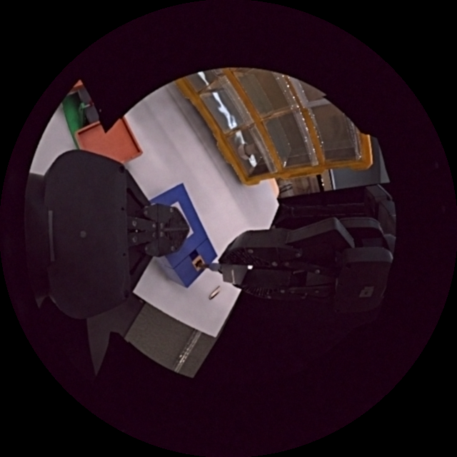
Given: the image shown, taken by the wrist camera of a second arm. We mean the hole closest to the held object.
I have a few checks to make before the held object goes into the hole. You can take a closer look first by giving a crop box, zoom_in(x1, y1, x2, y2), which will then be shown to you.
zoom_in(150, 220, 250, 320)
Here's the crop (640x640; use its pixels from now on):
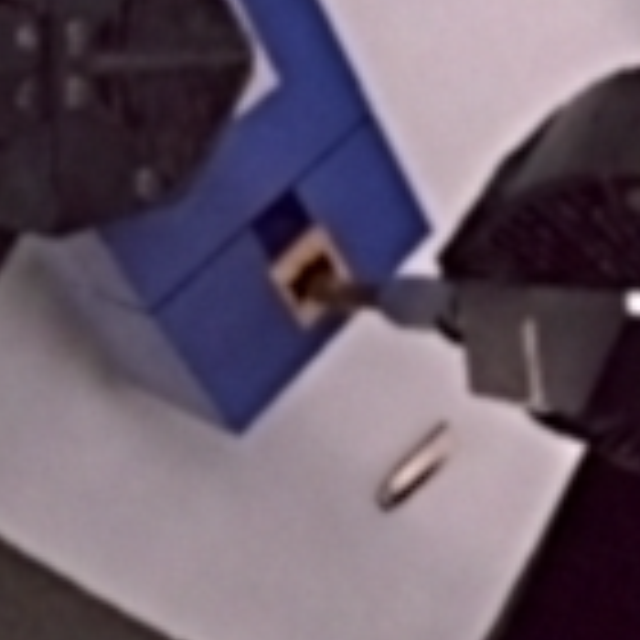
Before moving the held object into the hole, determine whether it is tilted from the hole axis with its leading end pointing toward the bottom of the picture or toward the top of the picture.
down
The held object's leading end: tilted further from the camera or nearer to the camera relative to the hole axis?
nearer
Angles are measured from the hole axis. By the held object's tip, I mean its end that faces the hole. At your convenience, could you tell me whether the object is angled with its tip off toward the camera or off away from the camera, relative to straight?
Toward
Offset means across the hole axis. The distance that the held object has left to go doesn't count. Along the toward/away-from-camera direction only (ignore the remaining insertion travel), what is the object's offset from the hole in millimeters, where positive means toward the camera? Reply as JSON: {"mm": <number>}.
{"mm": 2}
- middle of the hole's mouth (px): [312, 276]
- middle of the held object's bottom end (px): [309, 290]
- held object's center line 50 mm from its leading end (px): [485, 309]
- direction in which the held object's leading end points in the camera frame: [-0.81, 0.07, 0.58]
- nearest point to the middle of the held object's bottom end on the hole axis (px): [320, 278]
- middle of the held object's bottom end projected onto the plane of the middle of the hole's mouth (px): [301, 288]
